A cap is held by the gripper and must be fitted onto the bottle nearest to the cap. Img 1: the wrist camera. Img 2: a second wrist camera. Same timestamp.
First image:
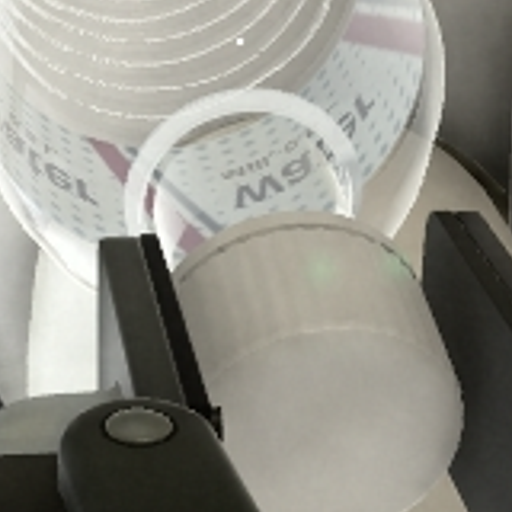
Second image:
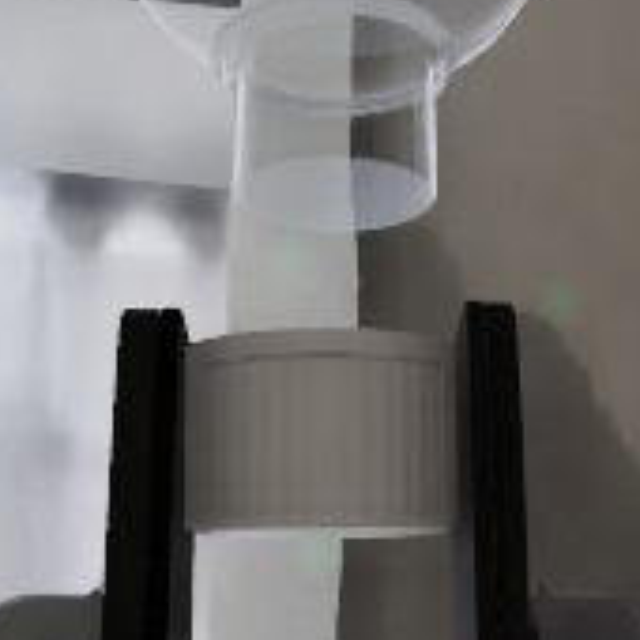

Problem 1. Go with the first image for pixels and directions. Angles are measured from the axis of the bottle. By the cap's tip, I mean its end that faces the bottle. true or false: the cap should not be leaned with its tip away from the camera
false
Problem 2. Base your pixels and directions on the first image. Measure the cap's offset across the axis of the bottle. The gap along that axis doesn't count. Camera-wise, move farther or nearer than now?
Farther
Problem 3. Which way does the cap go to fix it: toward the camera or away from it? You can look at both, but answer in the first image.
Away from the camera, 5.5 mm.
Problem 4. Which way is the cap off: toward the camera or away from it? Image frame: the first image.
Toward the camera, 5.5 mm.
